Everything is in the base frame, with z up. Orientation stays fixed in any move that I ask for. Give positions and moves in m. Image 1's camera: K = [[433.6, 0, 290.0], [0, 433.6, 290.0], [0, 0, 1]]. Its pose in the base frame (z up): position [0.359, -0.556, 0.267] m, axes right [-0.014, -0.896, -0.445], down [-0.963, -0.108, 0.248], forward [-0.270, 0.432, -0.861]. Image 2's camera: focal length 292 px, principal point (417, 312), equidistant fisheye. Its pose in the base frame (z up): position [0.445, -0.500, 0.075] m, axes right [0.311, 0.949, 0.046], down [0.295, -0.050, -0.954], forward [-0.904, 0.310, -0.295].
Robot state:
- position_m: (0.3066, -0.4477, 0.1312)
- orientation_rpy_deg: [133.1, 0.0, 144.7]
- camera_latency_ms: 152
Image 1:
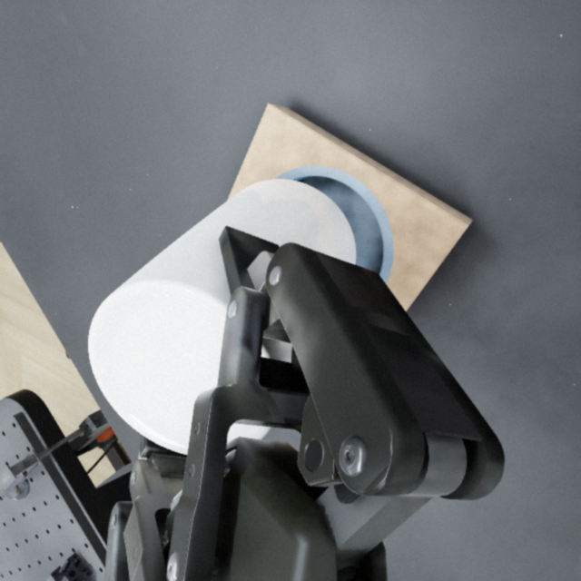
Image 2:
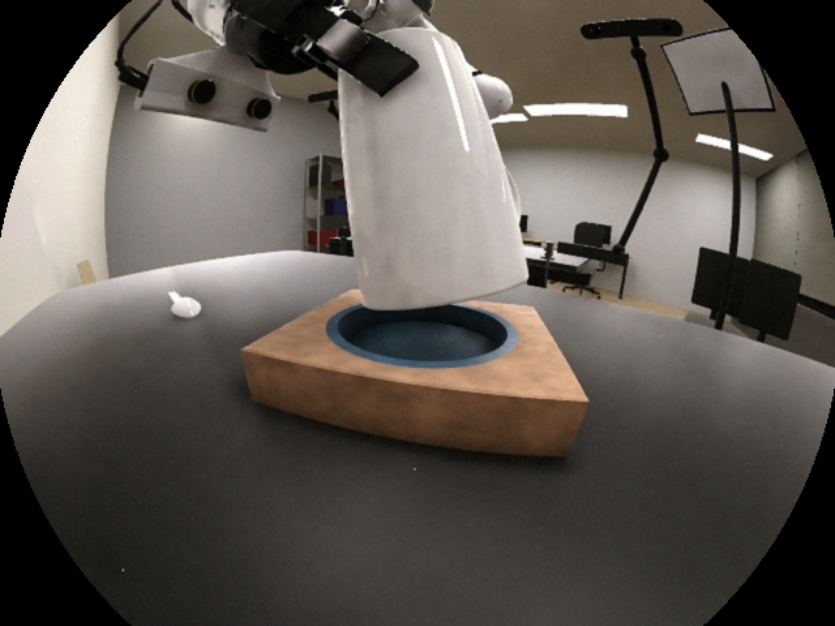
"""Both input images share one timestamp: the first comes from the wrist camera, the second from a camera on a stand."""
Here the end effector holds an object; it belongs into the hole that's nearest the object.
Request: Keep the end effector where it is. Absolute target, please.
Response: (0.3066, -0.4477, 0.1312)
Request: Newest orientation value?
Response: [133.1, 0.0, 144.7]
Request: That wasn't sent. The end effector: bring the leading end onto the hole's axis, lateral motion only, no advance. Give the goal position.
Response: (0.3061, -0.4586, 0.1312)
